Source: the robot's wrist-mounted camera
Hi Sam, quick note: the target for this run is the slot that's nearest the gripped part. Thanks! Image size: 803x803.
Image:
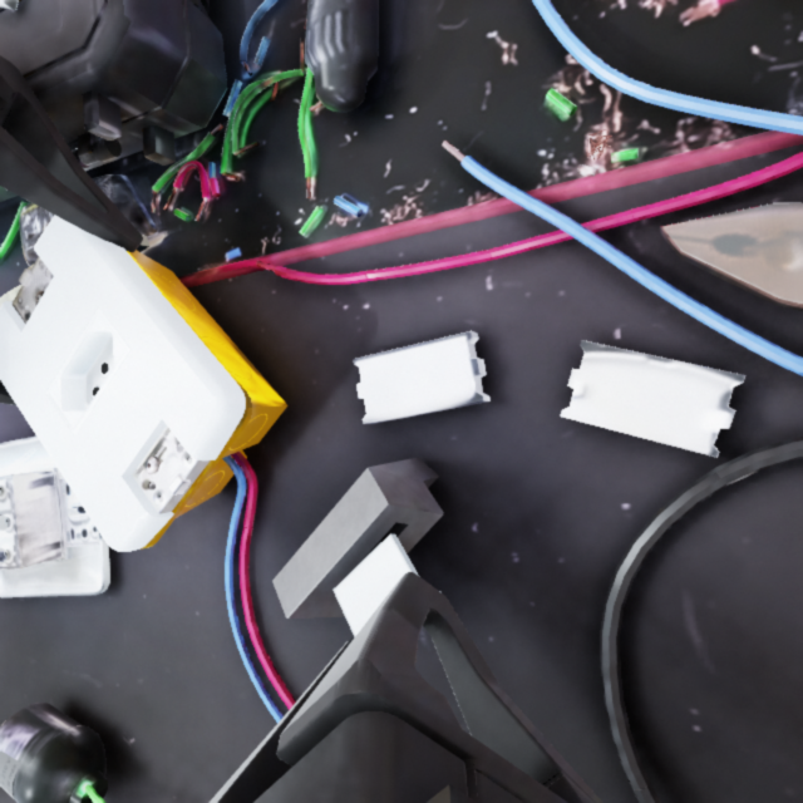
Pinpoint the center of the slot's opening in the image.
x=373, y=556

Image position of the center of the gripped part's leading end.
x=363, y=562

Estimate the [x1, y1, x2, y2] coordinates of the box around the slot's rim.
[338, 522, 408, 587]

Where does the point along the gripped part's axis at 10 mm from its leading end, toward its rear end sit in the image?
x=378, y=590

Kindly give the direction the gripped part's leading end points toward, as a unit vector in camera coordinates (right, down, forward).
[-0.46, -0.68, 0.57]

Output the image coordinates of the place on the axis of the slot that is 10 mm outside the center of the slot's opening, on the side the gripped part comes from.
x=386, y=582

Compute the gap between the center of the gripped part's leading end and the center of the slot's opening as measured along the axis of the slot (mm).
3.9 mm

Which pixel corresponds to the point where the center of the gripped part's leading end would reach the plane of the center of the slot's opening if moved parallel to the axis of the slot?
x=358, y=552

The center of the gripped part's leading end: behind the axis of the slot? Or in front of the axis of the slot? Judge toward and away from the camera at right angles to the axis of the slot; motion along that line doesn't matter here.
In front

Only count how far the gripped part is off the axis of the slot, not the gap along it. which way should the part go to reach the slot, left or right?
right

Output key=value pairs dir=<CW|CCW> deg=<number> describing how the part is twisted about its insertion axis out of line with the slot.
dir=CW deg=3

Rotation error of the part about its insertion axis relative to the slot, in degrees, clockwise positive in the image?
+3

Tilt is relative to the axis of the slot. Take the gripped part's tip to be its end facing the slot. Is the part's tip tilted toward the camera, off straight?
Yes.

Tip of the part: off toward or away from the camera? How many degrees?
Toward, 5°

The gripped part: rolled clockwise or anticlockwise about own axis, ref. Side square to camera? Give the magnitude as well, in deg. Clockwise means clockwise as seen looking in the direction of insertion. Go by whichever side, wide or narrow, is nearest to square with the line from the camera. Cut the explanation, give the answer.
Anticlockwise, 34°
